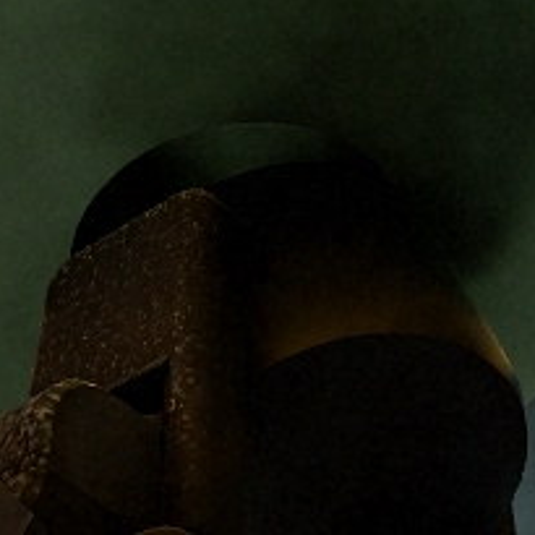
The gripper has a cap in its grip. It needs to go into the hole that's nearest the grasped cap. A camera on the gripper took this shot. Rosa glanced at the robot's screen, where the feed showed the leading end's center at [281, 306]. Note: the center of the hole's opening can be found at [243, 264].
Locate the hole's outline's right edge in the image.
[412, 233]

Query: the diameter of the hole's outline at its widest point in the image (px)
344 px

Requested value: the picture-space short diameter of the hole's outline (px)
263 px

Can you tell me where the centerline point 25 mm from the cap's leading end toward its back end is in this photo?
[345, 466]

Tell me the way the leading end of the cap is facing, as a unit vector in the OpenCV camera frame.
[-0.26, -0.41, 0.87]

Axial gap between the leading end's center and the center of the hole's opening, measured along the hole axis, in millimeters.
3.8 mm

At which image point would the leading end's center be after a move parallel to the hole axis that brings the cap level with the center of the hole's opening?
[277, 283]

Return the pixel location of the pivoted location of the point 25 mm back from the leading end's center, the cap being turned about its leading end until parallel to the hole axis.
[314, 486]

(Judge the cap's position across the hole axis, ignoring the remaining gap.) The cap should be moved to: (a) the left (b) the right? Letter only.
a

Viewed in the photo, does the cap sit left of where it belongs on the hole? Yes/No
No

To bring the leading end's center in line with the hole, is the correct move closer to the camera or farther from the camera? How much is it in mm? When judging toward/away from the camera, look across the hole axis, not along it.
closer, 3.6 mm

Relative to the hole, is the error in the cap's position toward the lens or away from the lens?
Away from the lens

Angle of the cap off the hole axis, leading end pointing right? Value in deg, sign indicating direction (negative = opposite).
-7.3

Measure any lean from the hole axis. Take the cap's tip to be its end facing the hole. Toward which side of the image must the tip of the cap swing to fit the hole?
Right

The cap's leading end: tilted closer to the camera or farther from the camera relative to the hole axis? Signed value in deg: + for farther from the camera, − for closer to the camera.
3.9
